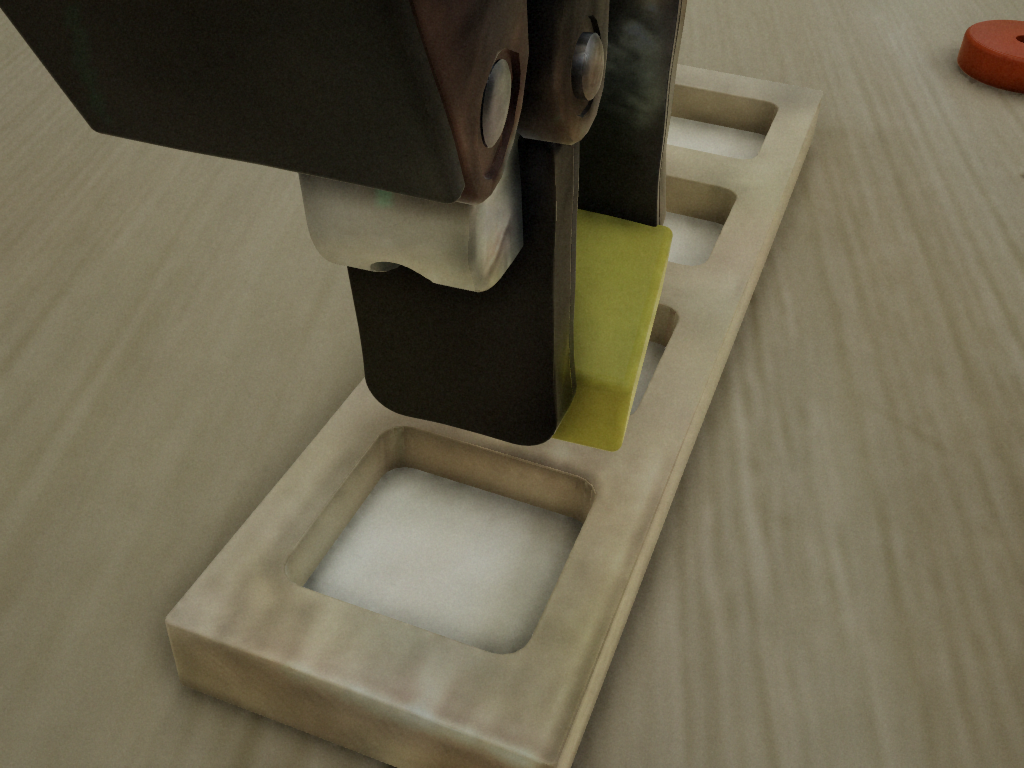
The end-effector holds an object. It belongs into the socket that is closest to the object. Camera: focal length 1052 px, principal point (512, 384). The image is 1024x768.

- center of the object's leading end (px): (526, 342)
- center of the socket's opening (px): (447, 526)
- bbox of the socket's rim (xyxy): [272, 419, 604, 662]
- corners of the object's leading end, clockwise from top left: (451, 248), (661, 292), (619, 458), (371, 400)
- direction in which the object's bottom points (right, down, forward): [-0.06, 0.73, 0.69]
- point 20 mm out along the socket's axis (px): (447, 422)
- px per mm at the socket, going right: 7.0
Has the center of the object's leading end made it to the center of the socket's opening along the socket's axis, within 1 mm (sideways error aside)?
no
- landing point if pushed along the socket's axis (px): (516, 522)
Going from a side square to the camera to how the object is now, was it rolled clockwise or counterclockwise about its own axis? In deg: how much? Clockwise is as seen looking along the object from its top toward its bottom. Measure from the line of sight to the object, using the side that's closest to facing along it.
clockwise, 10.6°
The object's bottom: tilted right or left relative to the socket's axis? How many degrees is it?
left, 1.3°
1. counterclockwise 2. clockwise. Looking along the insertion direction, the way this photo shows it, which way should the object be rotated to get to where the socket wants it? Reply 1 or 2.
2
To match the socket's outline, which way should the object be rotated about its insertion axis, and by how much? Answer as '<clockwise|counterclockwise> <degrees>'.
clockwise 7.0
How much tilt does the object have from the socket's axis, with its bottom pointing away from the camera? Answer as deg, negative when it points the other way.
4.5
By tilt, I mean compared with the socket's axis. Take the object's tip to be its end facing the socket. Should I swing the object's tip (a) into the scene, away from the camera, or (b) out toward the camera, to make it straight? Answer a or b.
b
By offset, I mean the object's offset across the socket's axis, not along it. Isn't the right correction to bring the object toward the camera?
Yes
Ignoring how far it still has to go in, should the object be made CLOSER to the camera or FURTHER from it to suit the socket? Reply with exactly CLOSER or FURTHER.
CLOSER
